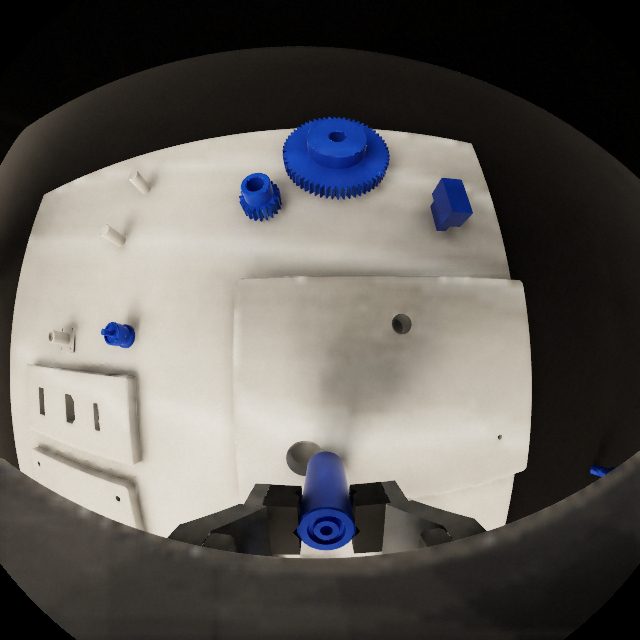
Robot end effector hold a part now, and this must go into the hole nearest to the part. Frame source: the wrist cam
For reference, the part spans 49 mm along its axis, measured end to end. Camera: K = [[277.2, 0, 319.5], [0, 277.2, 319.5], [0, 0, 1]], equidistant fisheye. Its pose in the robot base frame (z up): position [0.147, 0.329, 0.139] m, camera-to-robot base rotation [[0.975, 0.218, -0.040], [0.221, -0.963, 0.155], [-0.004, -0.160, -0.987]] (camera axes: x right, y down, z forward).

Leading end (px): (325, 467)
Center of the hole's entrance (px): (305, 458)
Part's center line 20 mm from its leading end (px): (326, 487)
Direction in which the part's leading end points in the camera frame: [0.02, 0.14, 0.99]
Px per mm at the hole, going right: 2.3
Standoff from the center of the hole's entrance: 0.3 mm
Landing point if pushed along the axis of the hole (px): (325, 467)
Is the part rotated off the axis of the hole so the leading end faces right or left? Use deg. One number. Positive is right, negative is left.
1
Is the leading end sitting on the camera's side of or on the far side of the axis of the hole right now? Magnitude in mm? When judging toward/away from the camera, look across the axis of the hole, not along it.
3.7 mm to the far side
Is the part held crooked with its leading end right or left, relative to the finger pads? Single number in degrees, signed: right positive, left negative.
1
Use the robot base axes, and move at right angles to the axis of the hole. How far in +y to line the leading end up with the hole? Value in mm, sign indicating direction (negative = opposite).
2.1
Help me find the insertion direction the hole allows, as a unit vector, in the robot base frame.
[0.00, 0.00, -1.00]
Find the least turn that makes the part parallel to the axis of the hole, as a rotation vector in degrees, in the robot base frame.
[-1, 0, 0]
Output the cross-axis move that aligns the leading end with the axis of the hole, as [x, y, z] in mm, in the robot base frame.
[-9.5, 2.1, 0.0]
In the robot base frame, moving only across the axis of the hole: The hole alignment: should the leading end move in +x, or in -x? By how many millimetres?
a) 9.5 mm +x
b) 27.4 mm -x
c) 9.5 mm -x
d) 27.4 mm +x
c
